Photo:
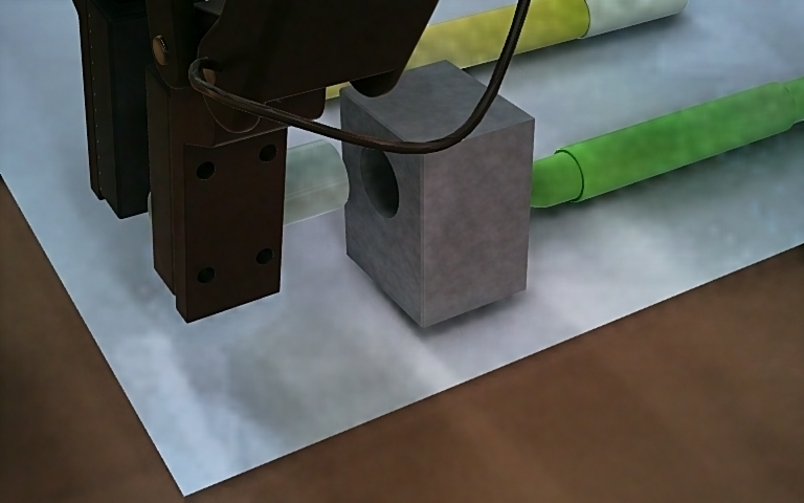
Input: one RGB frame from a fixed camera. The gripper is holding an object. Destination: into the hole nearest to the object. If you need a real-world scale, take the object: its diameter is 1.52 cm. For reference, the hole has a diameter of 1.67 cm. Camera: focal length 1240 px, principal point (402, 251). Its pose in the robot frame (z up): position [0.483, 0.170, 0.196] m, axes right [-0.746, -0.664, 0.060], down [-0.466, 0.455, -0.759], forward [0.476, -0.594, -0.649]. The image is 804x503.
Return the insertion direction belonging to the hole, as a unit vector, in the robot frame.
[-0.30, -0.95, 0.00]
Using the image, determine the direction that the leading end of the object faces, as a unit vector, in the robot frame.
[-0.26, -0.97, -0.05]
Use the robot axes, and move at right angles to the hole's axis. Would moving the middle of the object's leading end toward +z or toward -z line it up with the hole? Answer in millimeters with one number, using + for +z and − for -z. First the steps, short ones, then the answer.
Move toward the bottom of the picture ≈ 4.5 mm, along [-0.63, 0.20, -0.75]
Move further from the camera ≈ -0.1 mm, along [0.72, -0.23, -0.66]
z: 4.5 × -0.75 + -0.1 × -0.66 = -3.3 mm
So: -3.3
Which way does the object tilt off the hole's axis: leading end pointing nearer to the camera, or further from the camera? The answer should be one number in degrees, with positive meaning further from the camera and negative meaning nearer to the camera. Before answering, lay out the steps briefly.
If it were straight, the object would be seen about 67° from end-on
It's seen about 63° from end-on
Its back end leans 67 - 63 = 4° nearer to the camera, so its leading end points further from the camera
So: 4
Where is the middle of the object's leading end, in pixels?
(330, 173)
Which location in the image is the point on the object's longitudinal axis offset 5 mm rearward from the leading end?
(310, 179)
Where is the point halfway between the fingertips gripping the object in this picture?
(181, 230)
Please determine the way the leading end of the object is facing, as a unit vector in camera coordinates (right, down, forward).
[0.83, -0.29, 0.48]
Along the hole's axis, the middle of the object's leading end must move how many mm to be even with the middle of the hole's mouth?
10.2 mm
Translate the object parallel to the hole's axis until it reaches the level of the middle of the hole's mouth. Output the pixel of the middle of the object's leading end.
(372, 161)
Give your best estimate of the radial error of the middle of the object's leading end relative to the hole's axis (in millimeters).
4.5 mm
